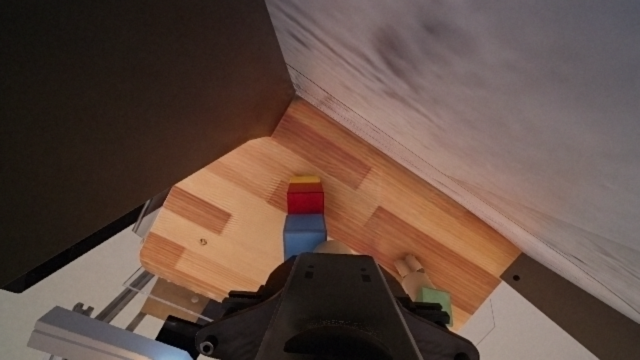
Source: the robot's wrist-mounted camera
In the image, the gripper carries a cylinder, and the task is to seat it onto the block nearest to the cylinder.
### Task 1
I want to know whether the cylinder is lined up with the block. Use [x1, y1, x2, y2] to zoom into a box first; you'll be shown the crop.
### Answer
[240, 170, 410, 340]
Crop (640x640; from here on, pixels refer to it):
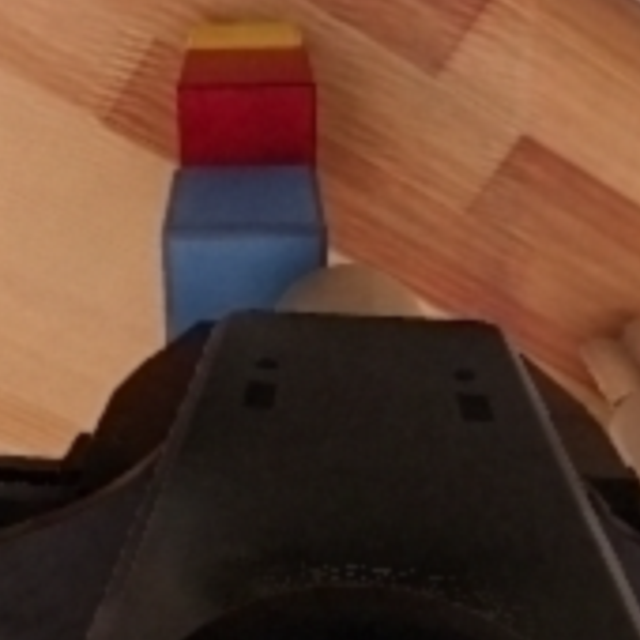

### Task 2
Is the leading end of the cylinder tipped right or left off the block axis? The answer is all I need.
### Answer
Right

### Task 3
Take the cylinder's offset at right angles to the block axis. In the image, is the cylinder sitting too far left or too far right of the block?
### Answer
Right

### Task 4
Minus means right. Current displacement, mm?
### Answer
-17.9 mm

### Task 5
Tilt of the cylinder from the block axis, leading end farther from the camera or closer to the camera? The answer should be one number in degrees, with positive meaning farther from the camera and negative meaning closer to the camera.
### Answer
12.1

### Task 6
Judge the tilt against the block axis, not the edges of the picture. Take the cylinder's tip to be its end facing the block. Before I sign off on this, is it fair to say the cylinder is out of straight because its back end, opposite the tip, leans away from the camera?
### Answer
No

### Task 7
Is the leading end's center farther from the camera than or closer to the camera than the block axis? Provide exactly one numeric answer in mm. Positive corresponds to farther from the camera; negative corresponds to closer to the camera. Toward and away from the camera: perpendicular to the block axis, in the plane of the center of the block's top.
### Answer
7.9

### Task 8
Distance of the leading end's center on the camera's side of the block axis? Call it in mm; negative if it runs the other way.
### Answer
-7.9

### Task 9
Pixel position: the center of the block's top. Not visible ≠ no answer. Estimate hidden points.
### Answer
(246, 301)

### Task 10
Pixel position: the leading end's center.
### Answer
(348, 340)

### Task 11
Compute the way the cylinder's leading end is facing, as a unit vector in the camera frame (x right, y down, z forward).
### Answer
[0.05, -0.07, 1.00]

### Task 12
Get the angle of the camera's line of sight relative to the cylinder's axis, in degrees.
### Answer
23.4°

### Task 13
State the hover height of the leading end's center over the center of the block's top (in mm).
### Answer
4.0 mm

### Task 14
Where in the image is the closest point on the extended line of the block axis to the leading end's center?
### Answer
(246, 313)

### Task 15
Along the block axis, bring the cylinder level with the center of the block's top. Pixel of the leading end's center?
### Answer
(346, 327)
